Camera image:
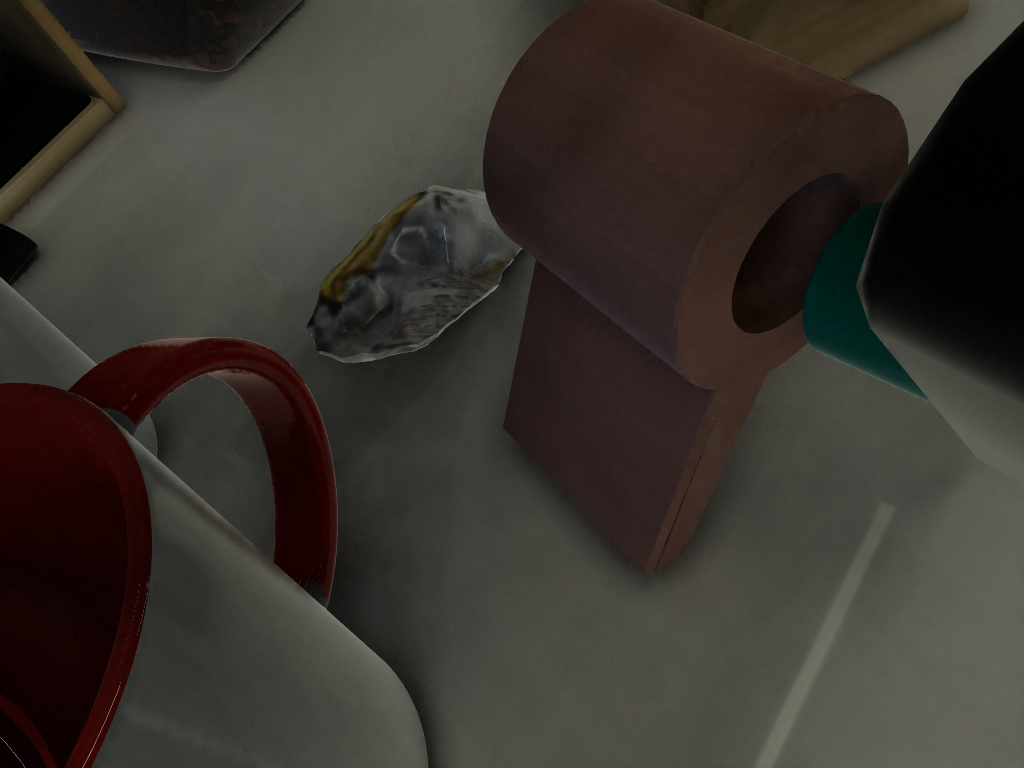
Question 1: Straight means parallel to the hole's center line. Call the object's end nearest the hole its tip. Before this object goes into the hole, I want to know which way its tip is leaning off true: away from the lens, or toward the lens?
Away from the lens

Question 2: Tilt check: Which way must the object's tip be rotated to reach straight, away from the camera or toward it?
The tip must be rotated 4.9° toward the camera.

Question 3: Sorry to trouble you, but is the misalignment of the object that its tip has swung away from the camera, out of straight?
Yes

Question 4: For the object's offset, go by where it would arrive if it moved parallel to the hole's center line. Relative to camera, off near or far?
Far

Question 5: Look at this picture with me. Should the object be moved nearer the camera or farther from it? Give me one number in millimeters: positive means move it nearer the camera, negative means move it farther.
+8.1 mm

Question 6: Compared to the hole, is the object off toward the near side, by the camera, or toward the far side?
Toward the far side, 8.1 mm.

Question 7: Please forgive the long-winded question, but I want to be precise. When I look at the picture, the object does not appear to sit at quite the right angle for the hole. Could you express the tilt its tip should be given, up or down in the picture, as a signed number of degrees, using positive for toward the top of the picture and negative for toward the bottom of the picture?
+9.0°

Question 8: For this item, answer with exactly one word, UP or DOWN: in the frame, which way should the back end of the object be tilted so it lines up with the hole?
DOWN
